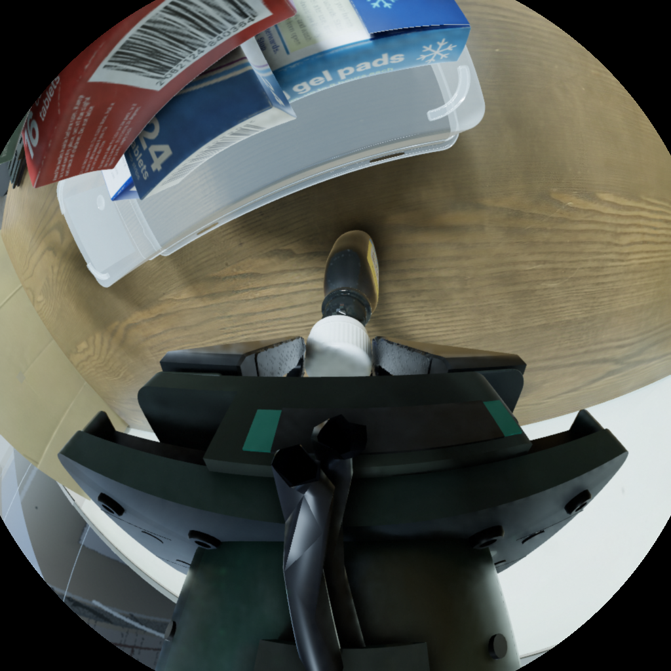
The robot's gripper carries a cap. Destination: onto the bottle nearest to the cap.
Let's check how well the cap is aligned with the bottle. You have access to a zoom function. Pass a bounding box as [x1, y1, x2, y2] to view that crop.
[290, 270, 410, 390]
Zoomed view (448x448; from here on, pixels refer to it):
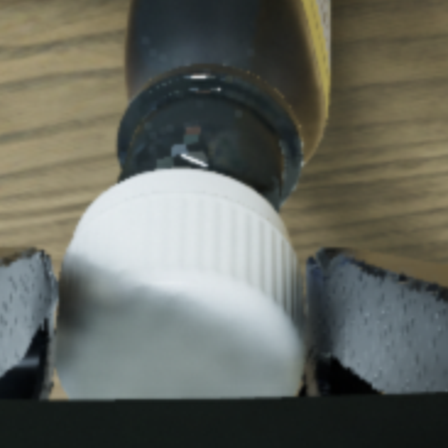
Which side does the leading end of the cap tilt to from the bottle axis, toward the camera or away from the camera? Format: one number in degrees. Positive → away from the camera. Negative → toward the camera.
1.3
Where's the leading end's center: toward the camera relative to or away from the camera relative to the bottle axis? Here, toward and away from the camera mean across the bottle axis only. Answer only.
toward
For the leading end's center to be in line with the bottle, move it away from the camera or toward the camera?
away
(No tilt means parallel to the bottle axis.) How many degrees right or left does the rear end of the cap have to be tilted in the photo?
7.4° left.
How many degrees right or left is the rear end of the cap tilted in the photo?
7.4° right.
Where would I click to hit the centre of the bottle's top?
(195, 212)
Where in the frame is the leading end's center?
(181, 257)
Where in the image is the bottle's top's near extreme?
(211, 143)
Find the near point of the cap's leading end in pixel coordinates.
(202, 167)
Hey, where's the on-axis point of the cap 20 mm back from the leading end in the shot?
(178, 366)
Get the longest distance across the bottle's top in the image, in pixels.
168 px
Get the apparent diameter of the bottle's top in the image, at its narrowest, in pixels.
132 px
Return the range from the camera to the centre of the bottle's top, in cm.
14.1 cm
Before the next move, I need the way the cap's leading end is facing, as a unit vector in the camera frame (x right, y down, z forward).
[0.03, -0.62, 0.78]
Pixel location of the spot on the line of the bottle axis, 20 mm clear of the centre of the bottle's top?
(174, 304)
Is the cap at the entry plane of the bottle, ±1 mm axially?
no
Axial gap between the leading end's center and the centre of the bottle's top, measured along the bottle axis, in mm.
13.4 mm
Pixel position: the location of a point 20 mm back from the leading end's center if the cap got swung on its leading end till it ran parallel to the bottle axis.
(156, 365)
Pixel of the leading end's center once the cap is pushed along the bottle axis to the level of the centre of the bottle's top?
(195, 198)
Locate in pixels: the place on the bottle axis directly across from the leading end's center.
(181, 271)
